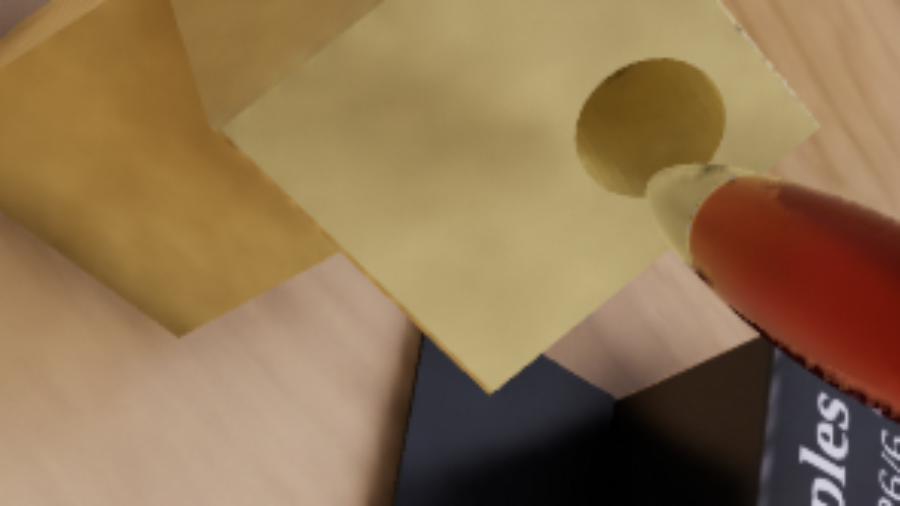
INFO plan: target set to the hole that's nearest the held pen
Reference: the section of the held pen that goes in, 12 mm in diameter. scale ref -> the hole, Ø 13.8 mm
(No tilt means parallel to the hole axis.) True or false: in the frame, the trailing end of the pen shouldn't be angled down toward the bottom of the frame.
False
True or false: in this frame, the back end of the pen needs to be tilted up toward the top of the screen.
False
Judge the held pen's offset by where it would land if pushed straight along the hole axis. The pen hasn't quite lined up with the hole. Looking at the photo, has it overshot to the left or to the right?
It has overshot to the left.
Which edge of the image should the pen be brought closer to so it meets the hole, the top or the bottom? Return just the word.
top
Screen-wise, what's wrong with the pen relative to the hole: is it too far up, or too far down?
It's too far down on the screen.
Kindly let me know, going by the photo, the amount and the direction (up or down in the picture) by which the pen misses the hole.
Down, 1.5 mm
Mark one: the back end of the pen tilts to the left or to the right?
right
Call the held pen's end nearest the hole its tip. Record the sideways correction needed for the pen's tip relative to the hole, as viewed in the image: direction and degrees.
Right, 10°
